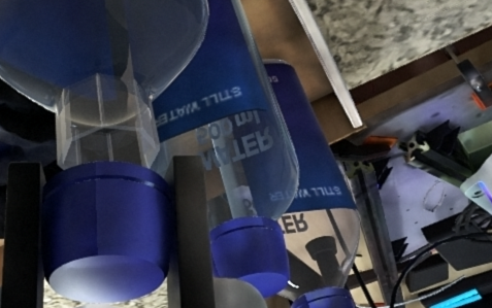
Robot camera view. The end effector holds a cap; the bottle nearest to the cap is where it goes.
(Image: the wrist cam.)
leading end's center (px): (106, 195)
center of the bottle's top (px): (109, 156)
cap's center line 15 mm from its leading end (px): (106, 252)
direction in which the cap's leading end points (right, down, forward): [-0.06, -0.74, 0.67]
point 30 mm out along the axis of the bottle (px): (123, 268)
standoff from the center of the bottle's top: 10 mm
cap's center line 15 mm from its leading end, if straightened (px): (112, 251)
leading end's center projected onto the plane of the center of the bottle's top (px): (102, 163)

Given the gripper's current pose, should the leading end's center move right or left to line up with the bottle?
right

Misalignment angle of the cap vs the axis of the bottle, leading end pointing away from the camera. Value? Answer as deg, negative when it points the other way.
-1

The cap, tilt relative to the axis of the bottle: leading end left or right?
right

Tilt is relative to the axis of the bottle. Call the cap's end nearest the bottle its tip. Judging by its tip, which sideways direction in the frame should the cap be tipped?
Left
